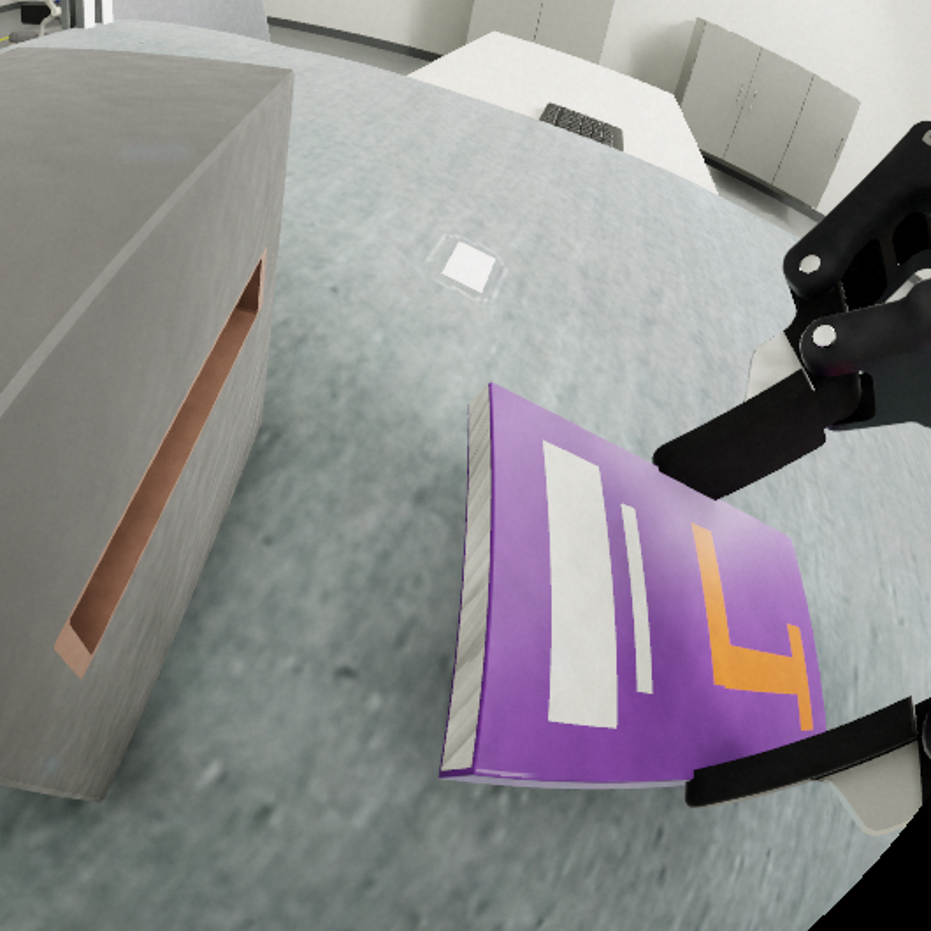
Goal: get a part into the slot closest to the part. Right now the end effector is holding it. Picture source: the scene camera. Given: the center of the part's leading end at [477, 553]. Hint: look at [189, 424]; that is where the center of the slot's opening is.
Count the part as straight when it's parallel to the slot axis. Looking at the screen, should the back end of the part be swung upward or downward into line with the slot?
upward
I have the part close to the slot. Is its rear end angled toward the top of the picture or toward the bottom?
Bottom
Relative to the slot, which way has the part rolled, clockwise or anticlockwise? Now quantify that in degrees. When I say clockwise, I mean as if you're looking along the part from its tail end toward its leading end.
0°
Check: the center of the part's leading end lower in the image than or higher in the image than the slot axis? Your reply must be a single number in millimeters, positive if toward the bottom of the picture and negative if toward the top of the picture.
8
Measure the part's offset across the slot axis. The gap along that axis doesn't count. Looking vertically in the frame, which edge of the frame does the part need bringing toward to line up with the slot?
The top edge
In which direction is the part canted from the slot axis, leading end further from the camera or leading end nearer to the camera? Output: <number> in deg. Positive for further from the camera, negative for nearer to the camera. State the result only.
-16
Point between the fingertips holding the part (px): [664, 631]
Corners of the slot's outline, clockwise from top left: [261, 257], [257, 313], [91, 656], [68, 622]
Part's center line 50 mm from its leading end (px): [680, 617]
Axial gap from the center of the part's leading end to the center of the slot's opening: 43 mm
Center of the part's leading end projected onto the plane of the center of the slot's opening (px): [175, 475]
